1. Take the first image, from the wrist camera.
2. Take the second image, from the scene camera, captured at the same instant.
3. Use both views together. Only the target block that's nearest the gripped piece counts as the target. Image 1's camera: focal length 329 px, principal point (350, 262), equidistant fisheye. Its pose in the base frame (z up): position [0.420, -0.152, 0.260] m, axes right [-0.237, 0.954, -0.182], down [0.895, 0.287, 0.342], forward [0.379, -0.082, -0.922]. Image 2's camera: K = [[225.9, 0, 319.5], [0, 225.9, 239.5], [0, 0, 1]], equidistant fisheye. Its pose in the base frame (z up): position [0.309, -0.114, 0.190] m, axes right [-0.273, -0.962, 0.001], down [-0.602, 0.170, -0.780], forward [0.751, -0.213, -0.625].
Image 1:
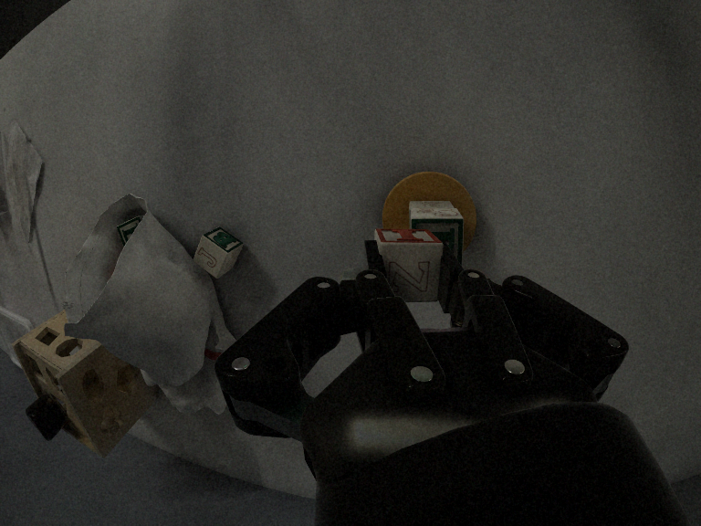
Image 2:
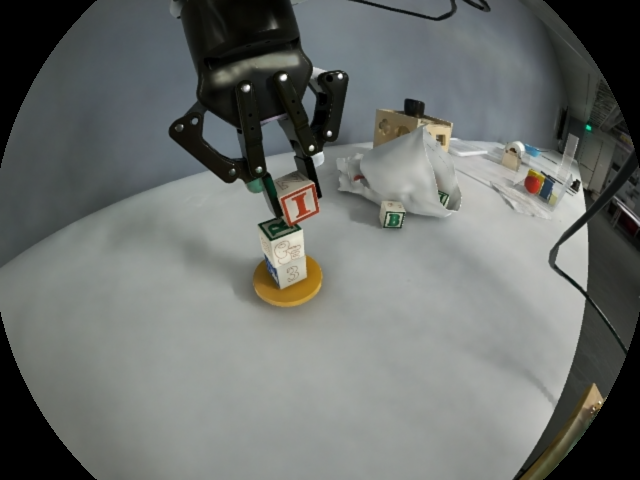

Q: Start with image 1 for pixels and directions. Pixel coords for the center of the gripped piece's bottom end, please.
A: (400, 255)
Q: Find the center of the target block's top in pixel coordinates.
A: (437, 244)
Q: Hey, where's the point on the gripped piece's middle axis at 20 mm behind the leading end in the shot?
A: (407, 266)
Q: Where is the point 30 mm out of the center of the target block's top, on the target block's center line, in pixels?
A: (441, 262)
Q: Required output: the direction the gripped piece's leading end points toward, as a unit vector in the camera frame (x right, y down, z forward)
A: [-0.01, -0.31, 0.95]
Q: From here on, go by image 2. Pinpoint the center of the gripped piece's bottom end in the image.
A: (297, 211)
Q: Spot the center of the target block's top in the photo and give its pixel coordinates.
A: (279, 226)
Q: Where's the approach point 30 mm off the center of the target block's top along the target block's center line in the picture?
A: (275, 194)
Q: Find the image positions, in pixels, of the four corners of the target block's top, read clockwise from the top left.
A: (256, 223), (287, 213), (303, 229), (270, 242)
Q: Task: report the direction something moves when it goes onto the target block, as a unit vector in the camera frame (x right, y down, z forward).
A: [0.00, 0.78, 0.63]
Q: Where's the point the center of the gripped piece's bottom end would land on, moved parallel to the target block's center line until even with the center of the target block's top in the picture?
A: (297, 216)
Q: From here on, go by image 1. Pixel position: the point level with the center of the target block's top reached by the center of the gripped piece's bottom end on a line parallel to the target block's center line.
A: (401, 252)
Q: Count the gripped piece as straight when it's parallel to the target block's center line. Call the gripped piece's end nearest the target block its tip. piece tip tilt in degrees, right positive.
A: -11
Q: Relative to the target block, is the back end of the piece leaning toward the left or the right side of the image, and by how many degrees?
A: Toward the right side, 11 degrees
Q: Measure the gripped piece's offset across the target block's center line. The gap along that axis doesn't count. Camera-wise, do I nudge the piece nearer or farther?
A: nearer
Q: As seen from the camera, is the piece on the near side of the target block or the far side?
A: far
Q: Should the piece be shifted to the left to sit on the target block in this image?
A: No
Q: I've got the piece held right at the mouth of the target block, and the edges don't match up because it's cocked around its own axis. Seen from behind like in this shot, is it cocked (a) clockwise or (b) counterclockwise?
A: a
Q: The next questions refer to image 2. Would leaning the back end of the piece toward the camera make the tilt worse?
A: Yes
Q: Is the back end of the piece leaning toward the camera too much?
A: Yes
